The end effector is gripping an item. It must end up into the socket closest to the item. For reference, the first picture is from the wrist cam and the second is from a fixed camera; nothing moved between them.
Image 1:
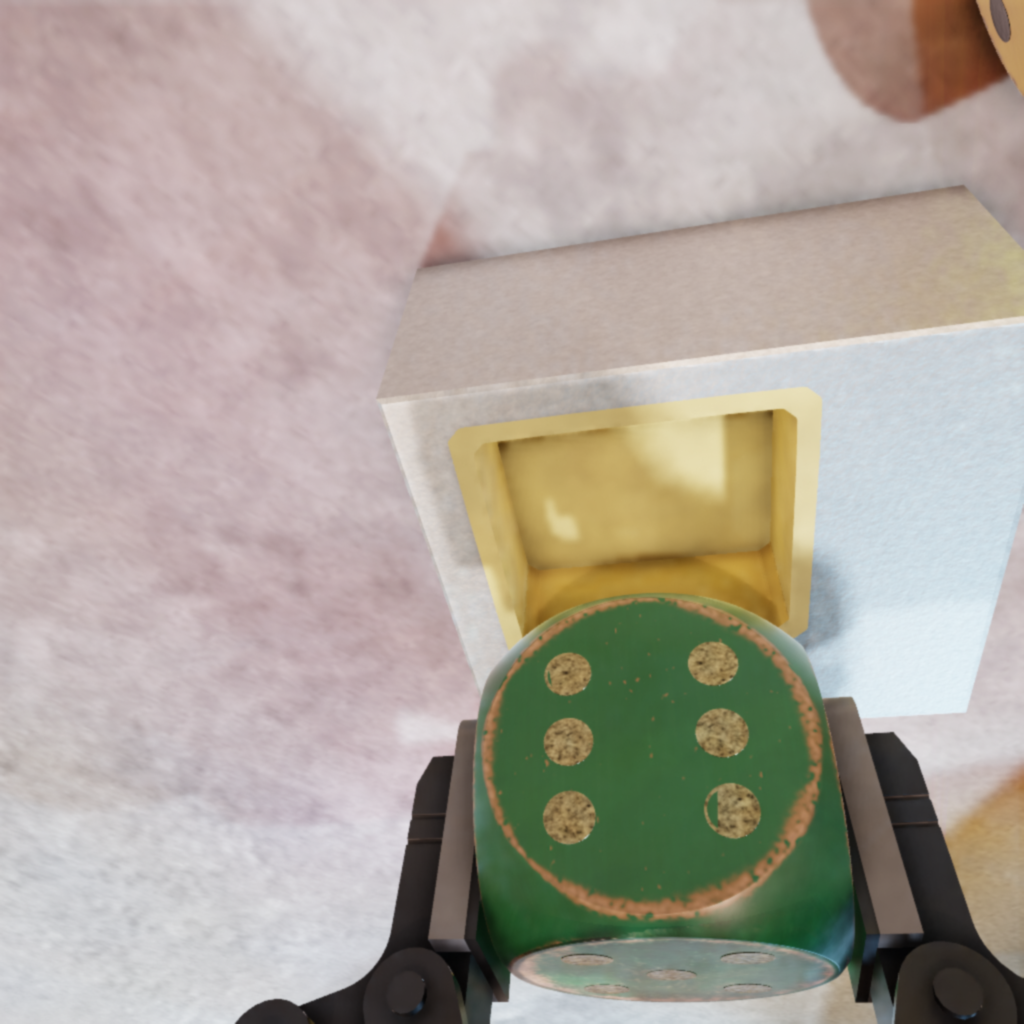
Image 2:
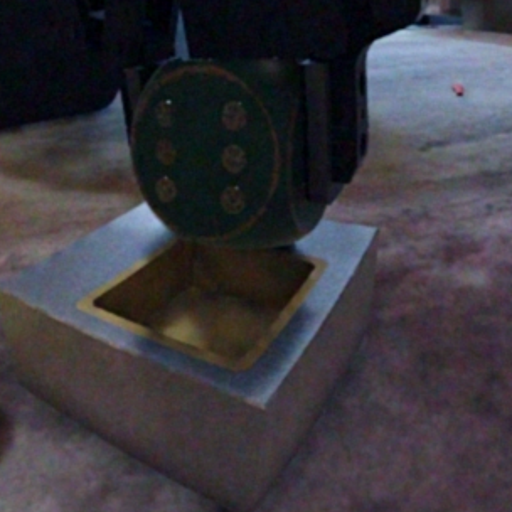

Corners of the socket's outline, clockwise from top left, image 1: (468, 444), (798, 405), (789, 627), (524, 647)
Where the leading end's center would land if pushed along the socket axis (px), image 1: (643, 608)
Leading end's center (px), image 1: (647, 662)
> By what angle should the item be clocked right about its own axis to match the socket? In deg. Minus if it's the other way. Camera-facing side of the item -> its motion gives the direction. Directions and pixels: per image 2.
-1
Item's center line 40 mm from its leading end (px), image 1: (666, 903)
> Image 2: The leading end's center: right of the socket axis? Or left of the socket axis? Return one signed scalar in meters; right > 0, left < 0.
0.010
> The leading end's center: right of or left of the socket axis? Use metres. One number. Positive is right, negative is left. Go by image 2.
0.010
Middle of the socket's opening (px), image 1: (642, 543)
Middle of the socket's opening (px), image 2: (207, 285)
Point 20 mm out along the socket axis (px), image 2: (204, 224)
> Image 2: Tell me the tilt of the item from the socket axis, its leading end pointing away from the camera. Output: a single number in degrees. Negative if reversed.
-8
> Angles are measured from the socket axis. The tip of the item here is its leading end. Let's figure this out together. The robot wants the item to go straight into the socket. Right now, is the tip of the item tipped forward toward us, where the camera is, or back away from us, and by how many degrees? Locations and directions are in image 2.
Forward toward us, 8 degrees.
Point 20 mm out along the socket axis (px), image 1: (649, 630)
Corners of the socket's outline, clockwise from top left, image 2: (87, 303), (186, 235), (318, 263), (239, 362)
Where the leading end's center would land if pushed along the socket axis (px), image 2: (239, 261)
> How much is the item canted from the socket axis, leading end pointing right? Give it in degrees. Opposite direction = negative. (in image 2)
-5
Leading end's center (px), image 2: (238, 225)
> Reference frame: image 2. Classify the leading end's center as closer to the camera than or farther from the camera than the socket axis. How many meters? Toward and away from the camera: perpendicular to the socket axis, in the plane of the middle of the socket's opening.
Farther, 0.014 m
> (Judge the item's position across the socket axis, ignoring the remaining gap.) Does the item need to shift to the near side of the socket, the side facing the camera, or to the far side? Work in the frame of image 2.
near
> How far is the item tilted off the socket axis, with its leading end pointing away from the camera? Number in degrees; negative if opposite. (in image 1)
-10
